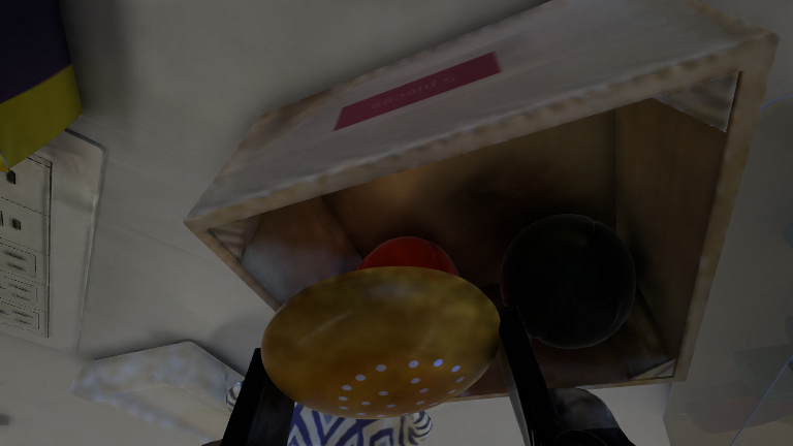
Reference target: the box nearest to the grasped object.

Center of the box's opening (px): (477, 314)
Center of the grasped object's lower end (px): (383, 335)
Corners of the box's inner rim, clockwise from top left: (204, 228), (740, 67), (675, 377), (381, 404)
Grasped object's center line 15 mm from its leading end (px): (388, 383)
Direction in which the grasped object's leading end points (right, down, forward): [-0.11, -0.68, 0.72]
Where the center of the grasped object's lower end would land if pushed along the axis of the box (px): (385, 311)
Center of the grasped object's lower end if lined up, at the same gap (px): (480, 339)

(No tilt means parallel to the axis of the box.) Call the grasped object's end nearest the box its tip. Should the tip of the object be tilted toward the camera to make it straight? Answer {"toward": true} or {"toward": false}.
{"toward": false}

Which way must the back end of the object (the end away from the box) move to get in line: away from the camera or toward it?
Toward it

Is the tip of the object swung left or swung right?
It's swung left.

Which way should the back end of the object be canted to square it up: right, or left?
It should be canted left.
